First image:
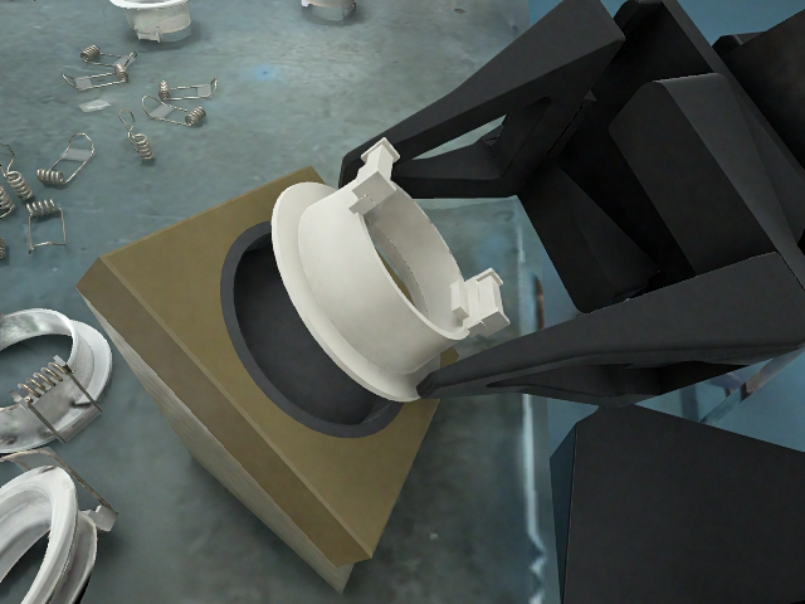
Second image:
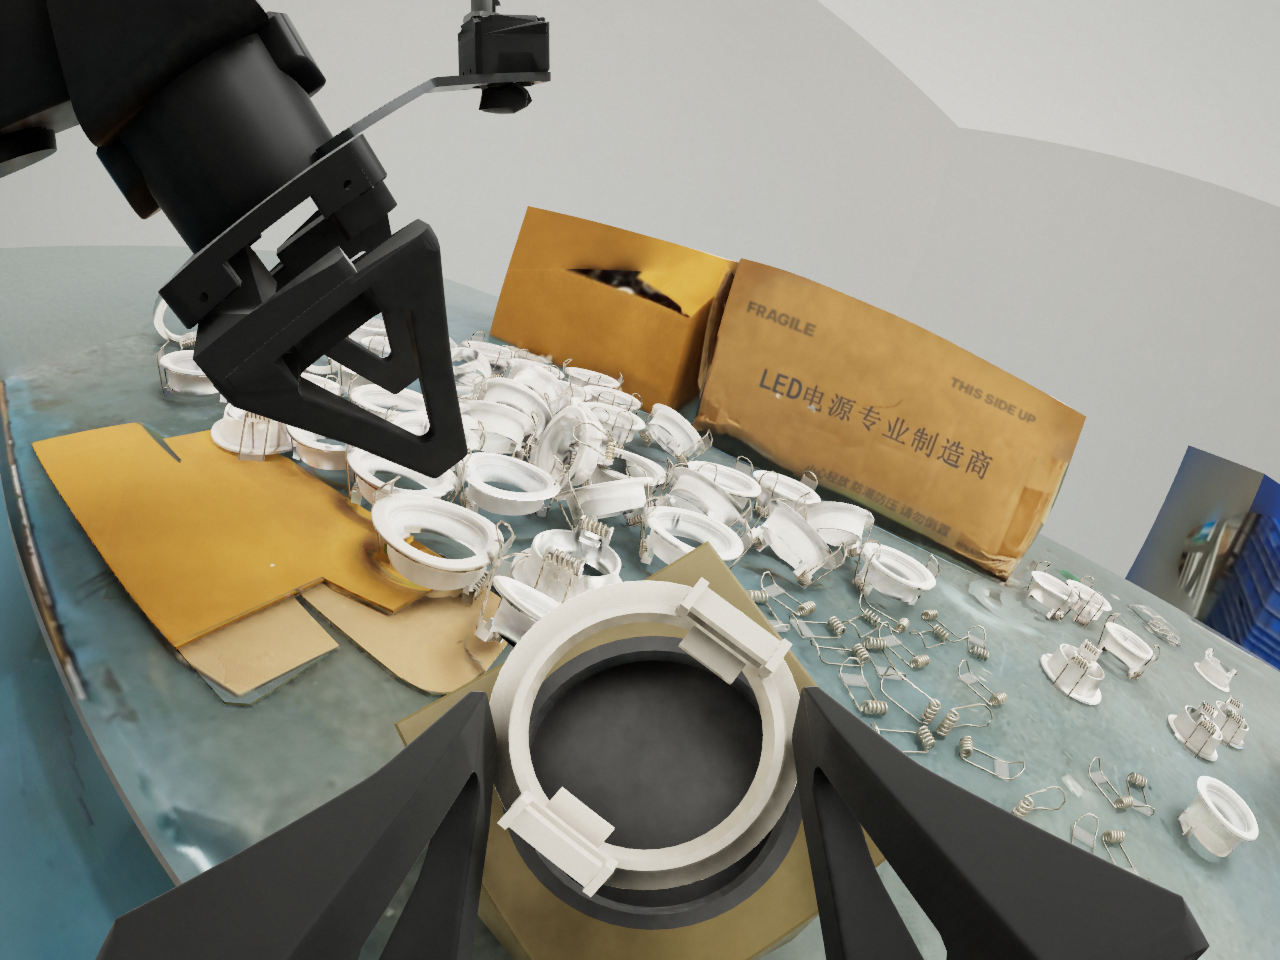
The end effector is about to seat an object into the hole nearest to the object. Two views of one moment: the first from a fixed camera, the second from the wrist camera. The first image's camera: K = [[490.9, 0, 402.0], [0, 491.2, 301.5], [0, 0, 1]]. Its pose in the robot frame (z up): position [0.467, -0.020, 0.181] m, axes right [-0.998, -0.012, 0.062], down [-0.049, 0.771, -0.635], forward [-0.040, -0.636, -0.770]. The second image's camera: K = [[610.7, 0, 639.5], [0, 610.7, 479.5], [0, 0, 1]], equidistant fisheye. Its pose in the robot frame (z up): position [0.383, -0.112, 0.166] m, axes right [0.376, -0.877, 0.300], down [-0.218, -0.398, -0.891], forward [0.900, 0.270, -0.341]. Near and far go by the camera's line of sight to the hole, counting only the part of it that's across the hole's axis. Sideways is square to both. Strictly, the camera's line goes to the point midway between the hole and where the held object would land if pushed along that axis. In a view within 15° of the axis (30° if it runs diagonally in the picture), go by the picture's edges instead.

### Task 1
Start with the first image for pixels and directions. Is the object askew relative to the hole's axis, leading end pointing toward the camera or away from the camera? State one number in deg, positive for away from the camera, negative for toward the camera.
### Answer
-7
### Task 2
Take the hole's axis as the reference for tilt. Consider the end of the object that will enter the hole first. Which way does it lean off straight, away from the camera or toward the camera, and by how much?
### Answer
Toward the camera, 7°
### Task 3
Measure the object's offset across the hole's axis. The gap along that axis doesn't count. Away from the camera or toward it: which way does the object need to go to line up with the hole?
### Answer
away
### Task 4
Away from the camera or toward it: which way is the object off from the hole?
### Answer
toward
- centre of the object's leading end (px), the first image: [363, 289]
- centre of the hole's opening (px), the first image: [329, 321]
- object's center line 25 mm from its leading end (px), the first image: [443, 239]
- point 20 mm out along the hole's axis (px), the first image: [376, 290]
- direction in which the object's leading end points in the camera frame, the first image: [-0.78, 0.46, 0.42]
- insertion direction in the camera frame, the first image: [-0.72, 0.45, 0.53]
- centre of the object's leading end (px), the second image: [645, 735]
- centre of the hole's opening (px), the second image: [653, 781]
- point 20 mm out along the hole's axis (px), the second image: [654, 779]
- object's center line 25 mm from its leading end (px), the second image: [648, 738]
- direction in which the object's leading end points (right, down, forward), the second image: [-0.01, 0.39, 0.92]
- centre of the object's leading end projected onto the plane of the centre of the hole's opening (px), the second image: [646, 745]
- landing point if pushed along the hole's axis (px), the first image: [309, 326]
